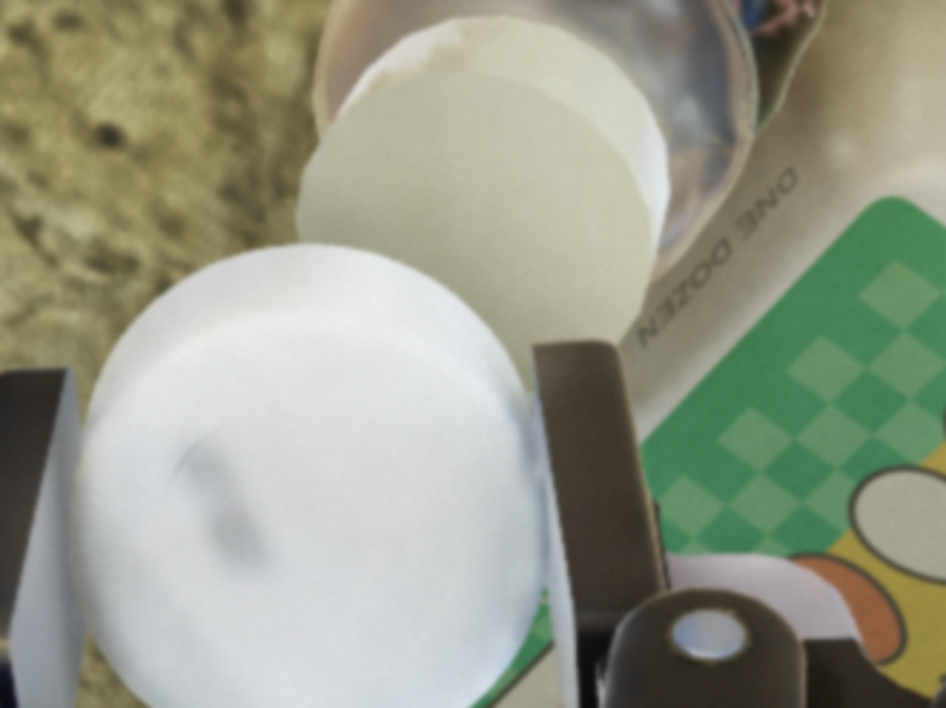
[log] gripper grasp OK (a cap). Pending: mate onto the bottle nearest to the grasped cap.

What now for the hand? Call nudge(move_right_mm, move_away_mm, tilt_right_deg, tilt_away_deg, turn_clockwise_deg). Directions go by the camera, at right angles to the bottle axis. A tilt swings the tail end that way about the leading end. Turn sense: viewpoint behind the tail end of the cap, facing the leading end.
nudge(5.2, -14.6, -9, 17, 0)
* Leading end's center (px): [308, 463]
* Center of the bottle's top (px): [471, 240]
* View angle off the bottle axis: 27.8°
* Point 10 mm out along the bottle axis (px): [451, 287]
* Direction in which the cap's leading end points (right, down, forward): [0.04, -0.20, 0.98]
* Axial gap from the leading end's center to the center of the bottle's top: 24.6 mm
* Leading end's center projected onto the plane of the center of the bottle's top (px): [371, 334]
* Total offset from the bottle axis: 15.5 mm
